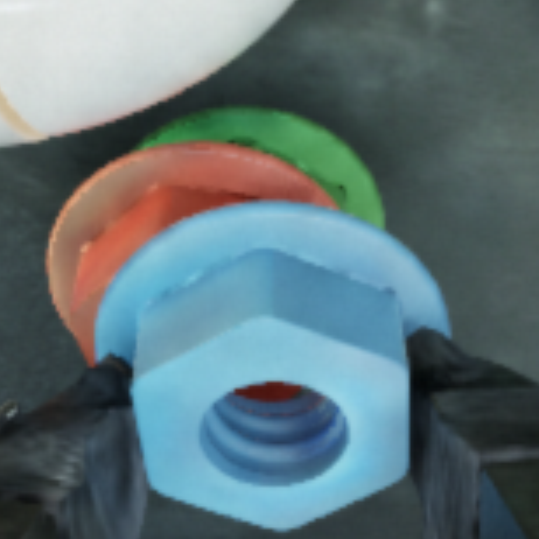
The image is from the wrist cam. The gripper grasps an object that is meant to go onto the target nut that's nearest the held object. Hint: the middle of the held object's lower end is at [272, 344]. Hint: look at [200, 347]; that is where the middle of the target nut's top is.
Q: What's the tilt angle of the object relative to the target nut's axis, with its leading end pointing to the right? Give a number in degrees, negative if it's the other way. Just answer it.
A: 0
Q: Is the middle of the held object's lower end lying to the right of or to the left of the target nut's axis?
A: Right
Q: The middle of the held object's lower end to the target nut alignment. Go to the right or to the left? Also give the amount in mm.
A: Left, 7 mm
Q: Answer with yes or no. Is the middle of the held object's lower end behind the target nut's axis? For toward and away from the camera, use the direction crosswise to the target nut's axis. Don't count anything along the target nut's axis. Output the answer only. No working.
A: No
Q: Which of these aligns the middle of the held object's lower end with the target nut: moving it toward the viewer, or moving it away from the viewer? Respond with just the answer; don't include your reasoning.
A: Away
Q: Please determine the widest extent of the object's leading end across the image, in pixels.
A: 352 px
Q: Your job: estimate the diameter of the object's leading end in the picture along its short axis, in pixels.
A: 268 px
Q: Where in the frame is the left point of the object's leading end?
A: [96, 338]
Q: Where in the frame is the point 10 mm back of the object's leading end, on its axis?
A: [273, 412]
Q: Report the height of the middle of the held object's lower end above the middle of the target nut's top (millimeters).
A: 3 mm
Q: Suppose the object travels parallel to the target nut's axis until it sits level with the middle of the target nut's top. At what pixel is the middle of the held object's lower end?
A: [271, 327]
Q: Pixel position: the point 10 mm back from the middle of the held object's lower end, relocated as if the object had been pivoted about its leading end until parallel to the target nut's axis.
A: [274, 413]
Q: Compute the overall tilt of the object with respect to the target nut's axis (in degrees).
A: 1°
